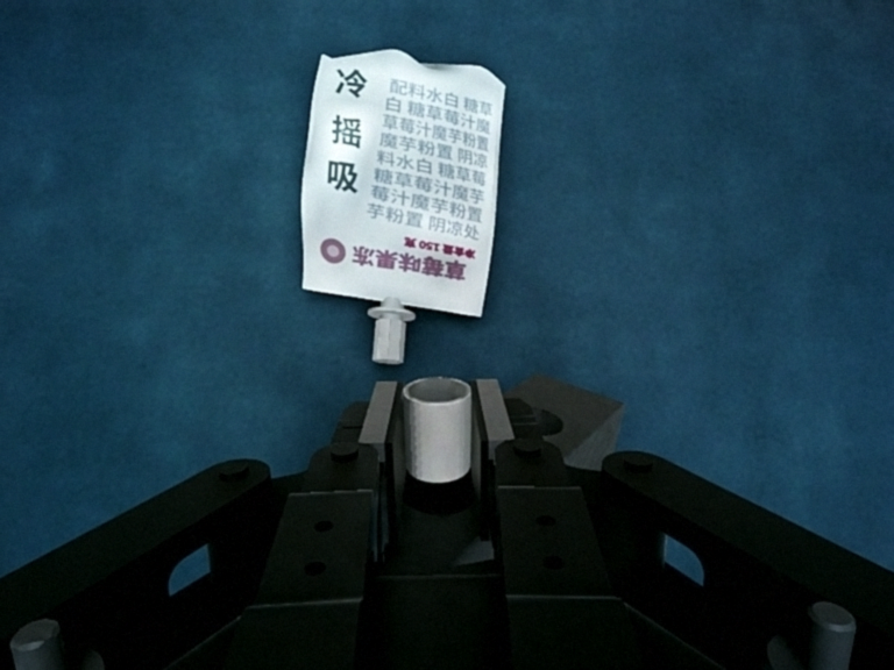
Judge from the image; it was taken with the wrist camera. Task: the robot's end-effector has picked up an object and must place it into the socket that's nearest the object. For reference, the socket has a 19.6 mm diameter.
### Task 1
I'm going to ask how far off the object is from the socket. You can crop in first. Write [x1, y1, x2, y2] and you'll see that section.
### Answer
[360, 370, 540, 550]
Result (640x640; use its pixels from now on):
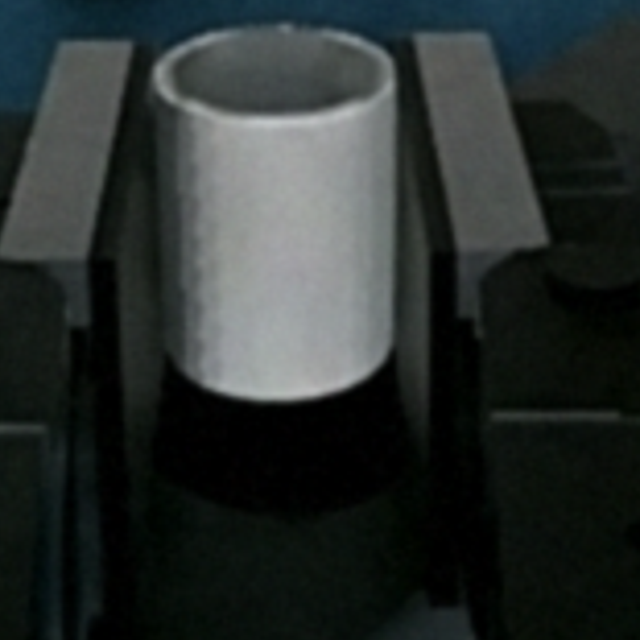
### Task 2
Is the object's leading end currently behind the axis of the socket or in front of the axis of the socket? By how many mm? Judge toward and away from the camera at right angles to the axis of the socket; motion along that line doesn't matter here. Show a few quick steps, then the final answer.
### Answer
Leading end at (278, 342), socket at (270, 428)
Gap along the axis ≈ 5.8 mm
Pushed straight in, it lands at (269, 414)
Its miss has a component of 13.2 px away from the viewer
Scale that way ≈ 8.06 px/mm
Offset = 13.2 / 8.06 = 1.6 mm
So: 1.6 mm behind
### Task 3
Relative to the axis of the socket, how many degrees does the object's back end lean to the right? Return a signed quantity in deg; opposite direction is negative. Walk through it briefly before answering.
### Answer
Leading end at (278, 342)
20 mm back along its center line: (275, 76)
If it were straight, that would be at (312, 81)
The difference has a component of 37.5 px to the left
At about 15.08 px/mm, that's 37.5 / 15.08 = 2.5 mm
Its back end leans asin(2.5 / 20) = 7° that way, so its leading end points to the right
So: -7
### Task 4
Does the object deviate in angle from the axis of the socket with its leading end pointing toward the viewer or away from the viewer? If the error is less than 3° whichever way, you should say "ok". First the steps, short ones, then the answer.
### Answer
If it were straight, the object would be seen about 59° from end-on
It's seen about 60° from end-on
Its back end leans 60 - 59 = 1° away from the viewer, so its leading end points toward the viewer
So: ok
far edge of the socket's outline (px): (280, 352)
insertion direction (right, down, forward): [-0.12, 0.93, 0.34]
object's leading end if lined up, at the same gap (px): (280, 355)
